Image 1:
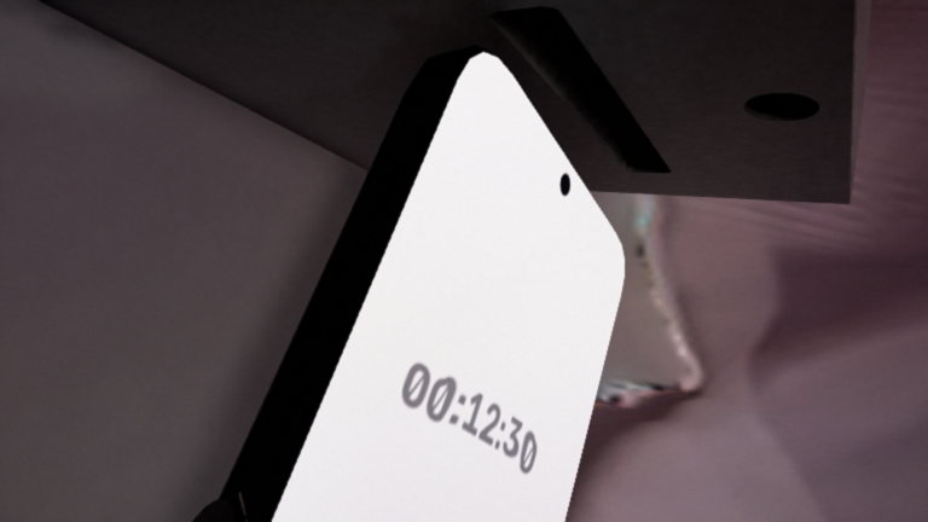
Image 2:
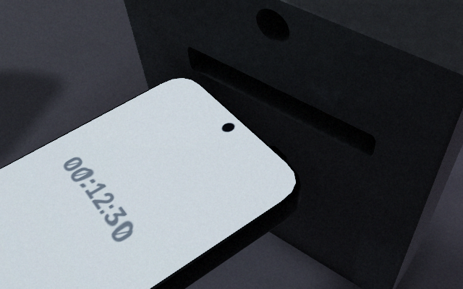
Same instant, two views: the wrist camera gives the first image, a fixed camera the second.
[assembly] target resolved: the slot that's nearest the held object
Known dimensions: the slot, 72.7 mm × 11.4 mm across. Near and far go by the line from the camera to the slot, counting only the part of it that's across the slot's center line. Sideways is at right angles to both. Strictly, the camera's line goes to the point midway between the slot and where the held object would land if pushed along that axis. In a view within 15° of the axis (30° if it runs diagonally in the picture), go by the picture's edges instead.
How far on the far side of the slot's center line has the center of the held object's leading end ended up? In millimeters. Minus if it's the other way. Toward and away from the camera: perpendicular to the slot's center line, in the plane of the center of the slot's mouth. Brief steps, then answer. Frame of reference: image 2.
Image 2: leading end at [244, 128], slot at [274, 99]
Image 1: leading end at [551, 159], slot at [600, 111]
Let g be the gap along the axis, d the offset away from image 2's camera, and s the offset to the right in image 2
s ≈ -0.8 mm
In image 2 it looks 13.6 mm out along the axis: 0.84 g + 0.54 d = 13.6
In image 1 it looks -7.4 mm across the axis (right is positive): -1.0 d - 0.07 s = -7.4
Solving: g = 11.4 mm, d = 7.5 mm
Answer: +7.5

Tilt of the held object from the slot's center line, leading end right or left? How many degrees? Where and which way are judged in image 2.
Right, 16°

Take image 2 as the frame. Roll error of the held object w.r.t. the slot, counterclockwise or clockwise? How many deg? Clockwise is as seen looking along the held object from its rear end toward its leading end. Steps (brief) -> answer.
Across its leading end, its midline runs from [196, 84] to [303, 181]
Matched to the slot, that would run from [195, 78] to [303, 188]
So it's rolled about 6° counterclockwise
Answer: Counterclockwise, 6°
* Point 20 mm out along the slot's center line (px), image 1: [581, 211]
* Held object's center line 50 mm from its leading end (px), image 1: [468, 411]
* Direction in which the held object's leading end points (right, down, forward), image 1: [0.32, -0.87, 0.38]
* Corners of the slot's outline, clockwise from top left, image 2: [186, 45], [376, 137], [372, 159], [190, 68]
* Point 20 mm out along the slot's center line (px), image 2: [237, 139]
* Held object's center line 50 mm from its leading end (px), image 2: [111, 208]
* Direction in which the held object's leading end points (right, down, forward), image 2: [0.81, -0.49, 0.33]
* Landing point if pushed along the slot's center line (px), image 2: [264, 106]
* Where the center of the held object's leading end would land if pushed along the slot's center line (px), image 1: [562, 103]
